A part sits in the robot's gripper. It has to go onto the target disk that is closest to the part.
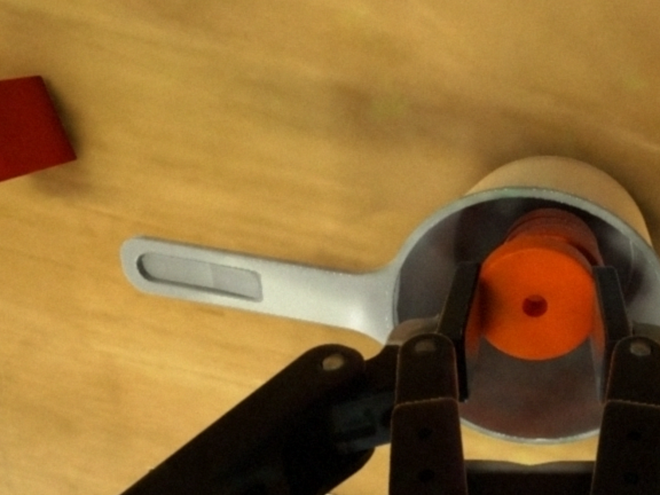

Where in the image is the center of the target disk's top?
(549, 286)
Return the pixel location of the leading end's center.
(536, 290)
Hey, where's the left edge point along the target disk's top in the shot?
(495, 272)
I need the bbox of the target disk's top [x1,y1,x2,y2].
[494, 235, 604, 333]
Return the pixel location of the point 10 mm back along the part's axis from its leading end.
(536, 307)
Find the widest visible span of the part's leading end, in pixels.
121 px
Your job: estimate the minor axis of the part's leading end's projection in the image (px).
107 px
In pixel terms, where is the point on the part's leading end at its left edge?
(477, 278)
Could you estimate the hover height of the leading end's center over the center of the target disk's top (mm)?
15.0 mm
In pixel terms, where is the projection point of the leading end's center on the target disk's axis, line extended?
(543, 308)
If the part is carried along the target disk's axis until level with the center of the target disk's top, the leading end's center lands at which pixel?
(542, 269)
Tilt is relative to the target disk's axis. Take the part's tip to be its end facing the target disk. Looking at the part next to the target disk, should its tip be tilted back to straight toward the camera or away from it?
Its tip should be tilted back toward the camera.
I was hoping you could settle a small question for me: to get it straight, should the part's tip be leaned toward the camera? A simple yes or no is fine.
Yes
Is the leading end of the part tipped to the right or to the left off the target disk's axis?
Left
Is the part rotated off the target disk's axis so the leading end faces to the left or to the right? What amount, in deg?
Left, 6.4°
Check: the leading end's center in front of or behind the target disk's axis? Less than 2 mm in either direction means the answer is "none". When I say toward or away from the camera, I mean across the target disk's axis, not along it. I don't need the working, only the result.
In front
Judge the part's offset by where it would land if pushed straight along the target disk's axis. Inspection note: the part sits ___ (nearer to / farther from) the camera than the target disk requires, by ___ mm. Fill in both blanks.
Nearer to, 5.5 mm
